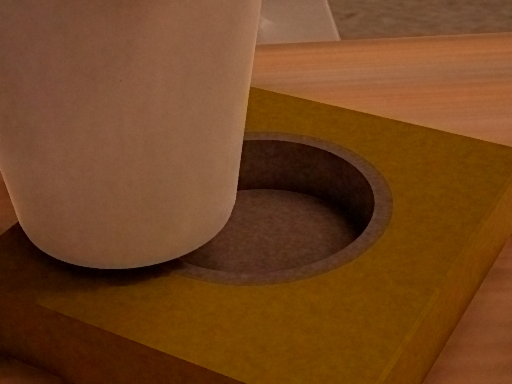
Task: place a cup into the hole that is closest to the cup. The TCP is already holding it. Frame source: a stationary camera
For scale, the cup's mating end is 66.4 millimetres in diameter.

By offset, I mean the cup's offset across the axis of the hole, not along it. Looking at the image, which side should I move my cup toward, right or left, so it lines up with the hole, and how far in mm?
Right, 37 mm
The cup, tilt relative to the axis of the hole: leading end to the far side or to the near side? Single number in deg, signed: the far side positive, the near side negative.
+0.3
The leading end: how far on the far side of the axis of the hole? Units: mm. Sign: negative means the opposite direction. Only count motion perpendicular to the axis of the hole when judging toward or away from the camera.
-5
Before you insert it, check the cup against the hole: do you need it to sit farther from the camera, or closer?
Farther
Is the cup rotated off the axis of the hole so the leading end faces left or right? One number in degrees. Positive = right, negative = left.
-0.8
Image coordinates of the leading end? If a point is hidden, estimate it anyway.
[128, 204]
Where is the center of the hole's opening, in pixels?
[255, 199]
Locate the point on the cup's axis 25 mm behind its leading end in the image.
[120, 128]
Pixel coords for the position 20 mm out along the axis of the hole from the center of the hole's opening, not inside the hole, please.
[253, 141]
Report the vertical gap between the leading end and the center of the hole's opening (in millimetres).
6
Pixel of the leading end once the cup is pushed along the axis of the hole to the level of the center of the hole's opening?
[130, 220]
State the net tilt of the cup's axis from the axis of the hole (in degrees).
0.8
